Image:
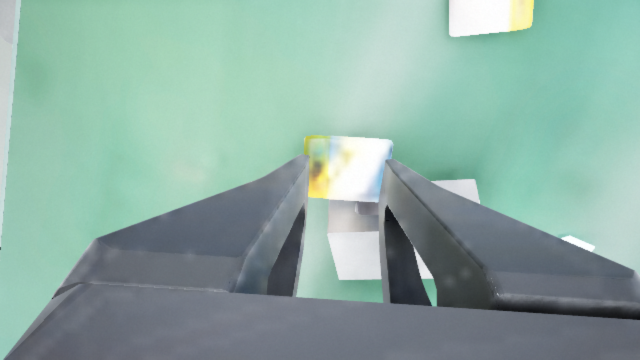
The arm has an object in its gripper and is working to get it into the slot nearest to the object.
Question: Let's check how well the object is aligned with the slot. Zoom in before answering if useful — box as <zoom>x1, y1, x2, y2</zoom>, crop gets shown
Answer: <zoom>220, 10, 570, 360</zoom>
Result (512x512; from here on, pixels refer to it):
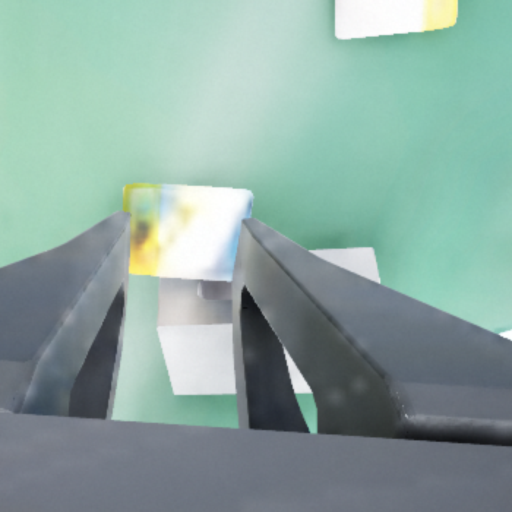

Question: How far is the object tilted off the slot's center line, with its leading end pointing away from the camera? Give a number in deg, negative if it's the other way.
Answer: -11

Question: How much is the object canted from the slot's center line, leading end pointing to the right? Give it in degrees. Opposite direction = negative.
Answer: -10

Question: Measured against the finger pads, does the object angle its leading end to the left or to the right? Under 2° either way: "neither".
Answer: neither

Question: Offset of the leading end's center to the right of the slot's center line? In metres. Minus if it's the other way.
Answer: -0.016

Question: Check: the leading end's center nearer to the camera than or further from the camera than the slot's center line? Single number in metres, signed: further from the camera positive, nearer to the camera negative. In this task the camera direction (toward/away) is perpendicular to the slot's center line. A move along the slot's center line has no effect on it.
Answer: +0.002

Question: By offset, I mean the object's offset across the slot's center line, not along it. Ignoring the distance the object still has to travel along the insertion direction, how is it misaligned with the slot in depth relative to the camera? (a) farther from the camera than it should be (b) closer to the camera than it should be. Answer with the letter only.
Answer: a

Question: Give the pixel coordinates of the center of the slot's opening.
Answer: (259, 287)

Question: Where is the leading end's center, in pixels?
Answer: (180, 275)

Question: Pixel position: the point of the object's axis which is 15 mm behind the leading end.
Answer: (185, 217)

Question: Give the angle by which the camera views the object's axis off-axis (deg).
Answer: 47

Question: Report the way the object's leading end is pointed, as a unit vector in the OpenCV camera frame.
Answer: [-0.03, 0.75, 0.66]

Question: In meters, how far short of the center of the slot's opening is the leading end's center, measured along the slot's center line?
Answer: 0.004 m

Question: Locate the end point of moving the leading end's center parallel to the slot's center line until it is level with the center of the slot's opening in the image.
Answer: (182, 287)

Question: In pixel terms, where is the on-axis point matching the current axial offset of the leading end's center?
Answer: (259, 275)

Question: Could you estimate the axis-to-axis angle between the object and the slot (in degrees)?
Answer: 15
